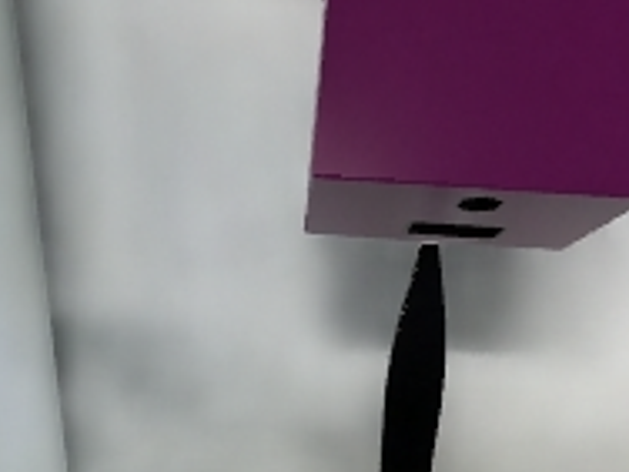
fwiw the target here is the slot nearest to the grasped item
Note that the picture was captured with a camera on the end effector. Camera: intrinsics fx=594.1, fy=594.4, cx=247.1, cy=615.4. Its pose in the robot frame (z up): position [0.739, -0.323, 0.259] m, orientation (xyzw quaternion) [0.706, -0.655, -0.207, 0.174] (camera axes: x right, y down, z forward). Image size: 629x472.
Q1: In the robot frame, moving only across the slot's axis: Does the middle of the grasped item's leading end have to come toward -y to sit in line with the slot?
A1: Yes
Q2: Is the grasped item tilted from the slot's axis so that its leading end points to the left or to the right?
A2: Left
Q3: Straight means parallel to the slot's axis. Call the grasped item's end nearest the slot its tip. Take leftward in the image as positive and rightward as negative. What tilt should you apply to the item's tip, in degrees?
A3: -3.1°
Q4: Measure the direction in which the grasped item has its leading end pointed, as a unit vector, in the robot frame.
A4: [0.98, 0.06, -0.19]
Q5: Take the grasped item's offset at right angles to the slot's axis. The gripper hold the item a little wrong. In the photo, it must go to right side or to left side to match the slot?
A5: Right side
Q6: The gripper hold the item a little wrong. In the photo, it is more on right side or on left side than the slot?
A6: Left side
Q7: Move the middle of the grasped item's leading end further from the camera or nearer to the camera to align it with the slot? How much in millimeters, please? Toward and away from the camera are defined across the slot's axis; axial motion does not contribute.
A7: Hard to tell from this view: somewhere between 0 mm and 10 mm further. A closer look or another angle would help.
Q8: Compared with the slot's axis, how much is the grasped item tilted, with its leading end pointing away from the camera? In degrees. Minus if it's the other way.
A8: -2.1
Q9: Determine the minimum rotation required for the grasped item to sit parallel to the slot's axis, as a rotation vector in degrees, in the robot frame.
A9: [-1, 1, -3]
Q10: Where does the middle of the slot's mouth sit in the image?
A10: (454, 230)
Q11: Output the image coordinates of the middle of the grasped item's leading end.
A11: (429, 245)
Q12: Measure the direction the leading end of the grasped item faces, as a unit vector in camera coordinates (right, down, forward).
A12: [0.01, -0.94, -0.34]
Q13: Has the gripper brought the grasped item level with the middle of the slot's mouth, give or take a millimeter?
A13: No
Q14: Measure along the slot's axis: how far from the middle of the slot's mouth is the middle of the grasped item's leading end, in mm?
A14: 3 mm
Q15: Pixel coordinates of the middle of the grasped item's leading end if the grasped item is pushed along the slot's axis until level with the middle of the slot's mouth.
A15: (432, 228)
